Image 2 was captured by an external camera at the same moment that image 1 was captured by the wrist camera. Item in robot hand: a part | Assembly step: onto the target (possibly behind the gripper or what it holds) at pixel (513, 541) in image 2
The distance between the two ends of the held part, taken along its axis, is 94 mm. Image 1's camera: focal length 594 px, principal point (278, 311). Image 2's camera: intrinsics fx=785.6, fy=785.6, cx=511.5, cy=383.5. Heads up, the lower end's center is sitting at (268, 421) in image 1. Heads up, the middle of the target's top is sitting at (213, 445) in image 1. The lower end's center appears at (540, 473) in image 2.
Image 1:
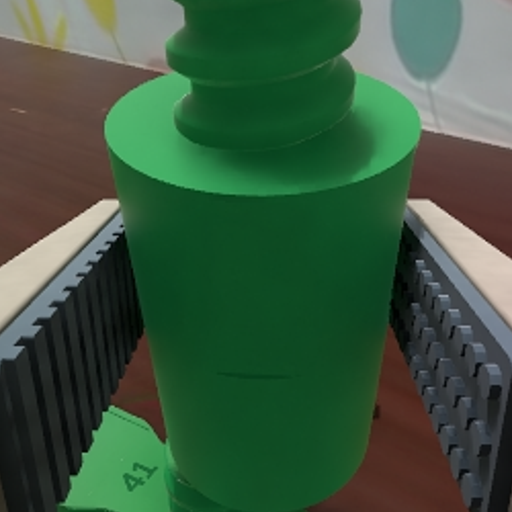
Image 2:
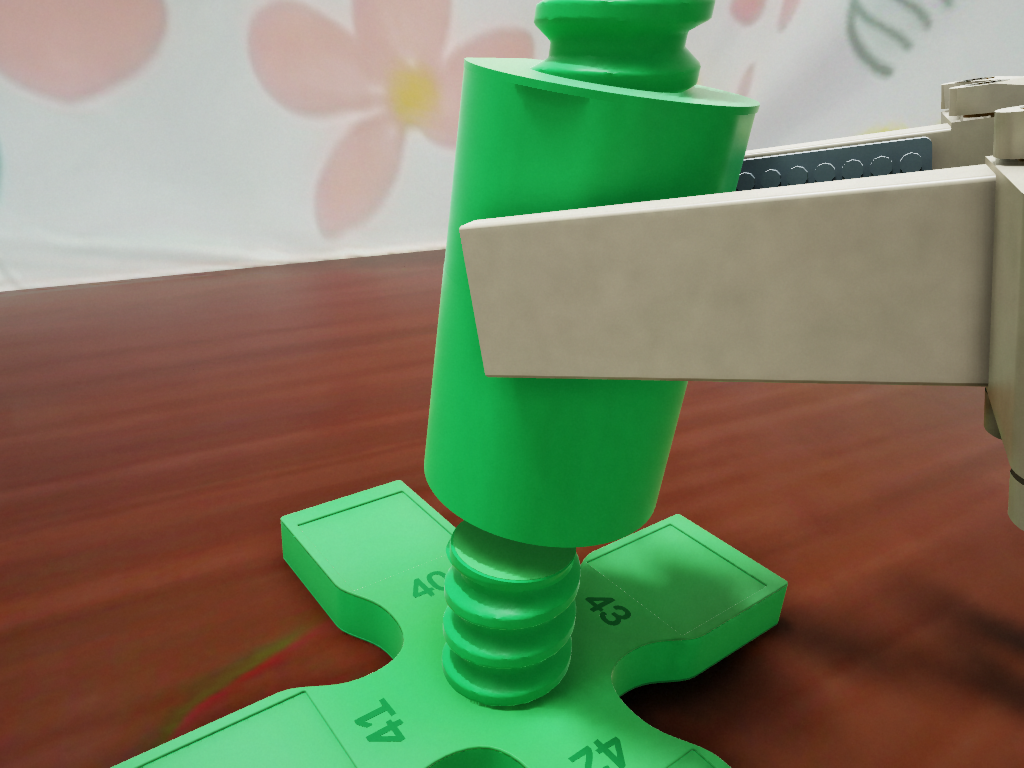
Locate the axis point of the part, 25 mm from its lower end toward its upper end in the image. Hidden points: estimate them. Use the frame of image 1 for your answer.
(267, 336)

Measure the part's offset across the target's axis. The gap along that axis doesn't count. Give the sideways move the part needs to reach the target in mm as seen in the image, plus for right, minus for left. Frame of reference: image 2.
-3.9 mm

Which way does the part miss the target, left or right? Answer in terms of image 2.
right

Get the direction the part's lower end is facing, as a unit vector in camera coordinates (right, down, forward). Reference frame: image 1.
[0.00, 0.74, 0.67]

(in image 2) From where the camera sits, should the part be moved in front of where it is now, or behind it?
in front

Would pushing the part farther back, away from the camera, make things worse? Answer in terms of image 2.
Yes

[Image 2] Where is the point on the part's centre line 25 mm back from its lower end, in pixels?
(563, 346)

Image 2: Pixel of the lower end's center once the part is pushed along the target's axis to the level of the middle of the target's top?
(537, 507)

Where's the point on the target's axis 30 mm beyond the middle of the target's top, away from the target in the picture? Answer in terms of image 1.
(204, 339)

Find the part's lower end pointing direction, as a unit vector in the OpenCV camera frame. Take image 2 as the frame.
[-0.13, 0.89, 0.44]

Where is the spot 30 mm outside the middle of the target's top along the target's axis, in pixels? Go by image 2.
(525, 381)

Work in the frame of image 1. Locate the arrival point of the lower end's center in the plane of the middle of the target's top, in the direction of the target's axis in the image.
(268, 444)

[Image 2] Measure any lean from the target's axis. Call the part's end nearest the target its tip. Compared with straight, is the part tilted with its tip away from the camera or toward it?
It's tilted with its tip away from the camera.

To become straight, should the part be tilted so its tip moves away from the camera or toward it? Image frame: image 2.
It should be tilted so its tip moves toward the camera.

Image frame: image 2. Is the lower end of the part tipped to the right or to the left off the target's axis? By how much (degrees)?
4 degrees left

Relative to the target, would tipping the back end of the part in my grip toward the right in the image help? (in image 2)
No

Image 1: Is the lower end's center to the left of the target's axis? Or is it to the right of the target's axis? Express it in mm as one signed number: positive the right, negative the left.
12.0

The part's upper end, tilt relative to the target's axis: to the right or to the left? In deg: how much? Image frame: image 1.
1 degree left
